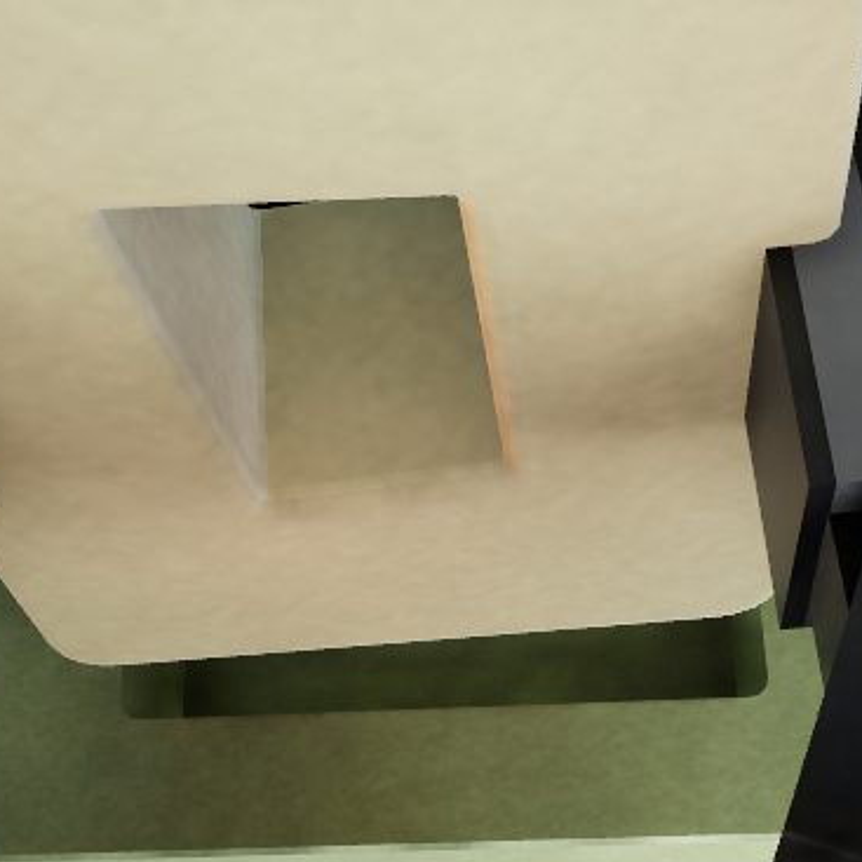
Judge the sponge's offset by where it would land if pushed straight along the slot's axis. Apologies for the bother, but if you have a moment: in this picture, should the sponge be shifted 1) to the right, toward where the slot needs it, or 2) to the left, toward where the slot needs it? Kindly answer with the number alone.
1
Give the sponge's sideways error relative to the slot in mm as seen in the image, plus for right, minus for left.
-1.8 mm
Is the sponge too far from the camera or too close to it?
Too close to the camera, by 3.2 mm.
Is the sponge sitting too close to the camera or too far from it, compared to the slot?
Too close
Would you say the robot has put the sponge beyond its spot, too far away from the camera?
No
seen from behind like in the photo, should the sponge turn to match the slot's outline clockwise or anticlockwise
clockwise
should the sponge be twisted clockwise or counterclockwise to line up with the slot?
clockwise
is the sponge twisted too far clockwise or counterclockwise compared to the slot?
counterclockwise
